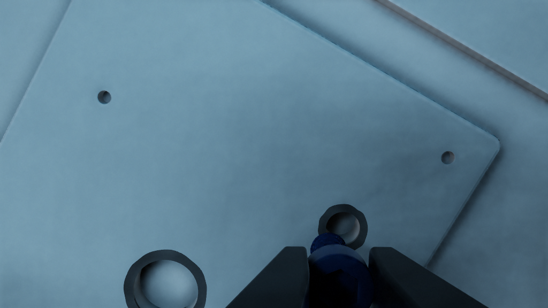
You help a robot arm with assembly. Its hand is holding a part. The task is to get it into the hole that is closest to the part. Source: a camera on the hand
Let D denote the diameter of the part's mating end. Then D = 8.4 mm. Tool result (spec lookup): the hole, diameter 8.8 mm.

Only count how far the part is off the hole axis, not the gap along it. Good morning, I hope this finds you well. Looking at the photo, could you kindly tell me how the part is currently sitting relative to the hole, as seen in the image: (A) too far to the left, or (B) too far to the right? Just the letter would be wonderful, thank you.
A
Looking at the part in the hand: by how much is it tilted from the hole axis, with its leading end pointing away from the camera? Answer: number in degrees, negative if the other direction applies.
5
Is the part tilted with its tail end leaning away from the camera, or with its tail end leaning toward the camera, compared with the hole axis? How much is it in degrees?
Toward, 5 deg
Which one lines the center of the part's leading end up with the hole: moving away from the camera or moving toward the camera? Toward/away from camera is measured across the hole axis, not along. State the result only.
Away
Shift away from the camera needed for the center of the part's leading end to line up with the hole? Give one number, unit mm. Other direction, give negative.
2.0
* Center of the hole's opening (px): (343, 228)
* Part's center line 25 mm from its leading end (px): (337, 281)
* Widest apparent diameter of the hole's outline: 34 px
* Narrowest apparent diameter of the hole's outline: 33 px
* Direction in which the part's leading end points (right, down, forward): [0.03, -0.07, 1.00]
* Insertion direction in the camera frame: [0.01, -0.14, 0.99]
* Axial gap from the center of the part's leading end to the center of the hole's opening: 18.8 mm
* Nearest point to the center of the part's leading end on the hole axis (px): (352, 251)
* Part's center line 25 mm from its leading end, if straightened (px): (340, 292)
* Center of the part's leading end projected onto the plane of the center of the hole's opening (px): (322, 227)
